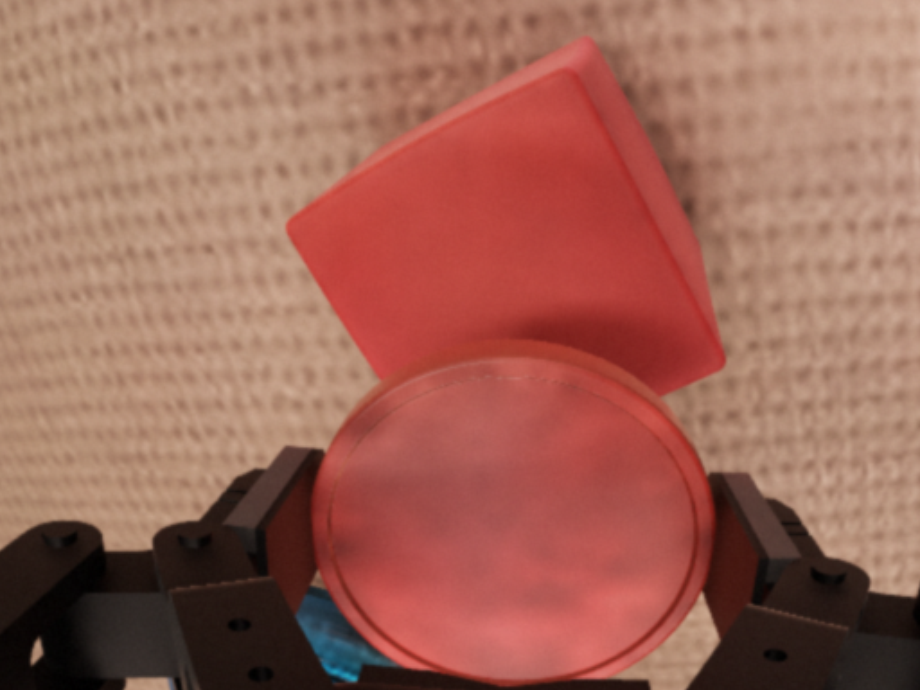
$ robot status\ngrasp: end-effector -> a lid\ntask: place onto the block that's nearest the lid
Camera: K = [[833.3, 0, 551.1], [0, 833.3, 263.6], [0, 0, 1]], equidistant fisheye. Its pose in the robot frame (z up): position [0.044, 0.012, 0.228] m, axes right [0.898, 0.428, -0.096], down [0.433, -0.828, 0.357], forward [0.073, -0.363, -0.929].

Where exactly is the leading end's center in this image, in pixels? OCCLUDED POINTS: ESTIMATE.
[513, 523]
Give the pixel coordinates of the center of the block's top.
[500, 297]
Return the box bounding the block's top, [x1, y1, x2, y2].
[274, 59, 730, 485]
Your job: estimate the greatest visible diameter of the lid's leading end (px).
389 px
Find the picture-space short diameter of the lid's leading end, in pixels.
328 px
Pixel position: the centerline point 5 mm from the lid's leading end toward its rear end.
[512, 538]
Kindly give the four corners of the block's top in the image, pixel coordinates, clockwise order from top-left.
[274, 224], [566, 59], [730, 369], [450, 485]
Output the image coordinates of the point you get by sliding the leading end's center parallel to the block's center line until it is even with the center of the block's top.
[537, 412]
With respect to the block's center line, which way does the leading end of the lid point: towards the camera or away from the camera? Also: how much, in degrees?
Away, 9 degrees
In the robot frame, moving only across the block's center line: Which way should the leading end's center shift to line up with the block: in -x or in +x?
-x
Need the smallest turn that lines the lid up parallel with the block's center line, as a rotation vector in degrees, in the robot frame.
[9, -2, 0]
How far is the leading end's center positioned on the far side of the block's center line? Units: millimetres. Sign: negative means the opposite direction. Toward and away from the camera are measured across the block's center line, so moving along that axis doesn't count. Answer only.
24.5
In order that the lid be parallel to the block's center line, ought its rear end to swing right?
No
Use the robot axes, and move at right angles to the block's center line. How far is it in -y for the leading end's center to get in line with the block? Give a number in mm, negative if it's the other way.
-21.5
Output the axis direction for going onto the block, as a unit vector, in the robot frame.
[0.00, 0.00, -1.00]
